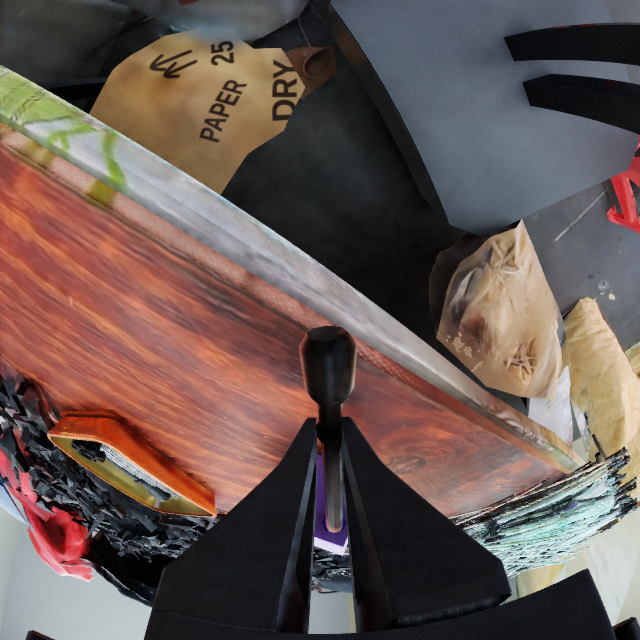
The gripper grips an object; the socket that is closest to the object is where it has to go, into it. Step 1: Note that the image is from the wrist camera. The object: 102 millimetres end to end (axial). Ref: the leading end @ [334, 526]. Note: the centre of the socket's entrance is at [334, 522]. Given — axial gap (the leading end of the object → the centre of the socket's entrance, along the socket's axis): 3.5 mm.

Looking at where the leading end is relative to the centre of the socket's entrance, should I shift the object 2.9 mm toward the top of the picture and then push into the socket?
Not yet. Swing the object's back end 20° toward the bottom of the picture, pivoting on its leading end. Then make that move, and guide it straight in.
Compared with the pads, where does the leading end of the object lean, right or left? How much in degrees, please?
right, 1°
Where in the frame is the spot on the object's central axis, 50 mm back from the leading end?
[332, 459]
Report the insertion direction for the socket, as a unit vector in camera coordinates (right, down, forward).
[0.05, 0.77, 0.64]
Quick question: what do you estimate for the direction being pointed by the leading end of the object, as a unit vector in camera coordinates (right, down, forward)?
[0.05, 0.94, 0.34]
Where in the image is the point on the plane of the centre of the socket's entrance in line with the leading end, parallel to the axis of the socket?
[334, 528]
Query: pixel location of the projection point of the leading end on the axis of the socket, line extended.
[333, 521]
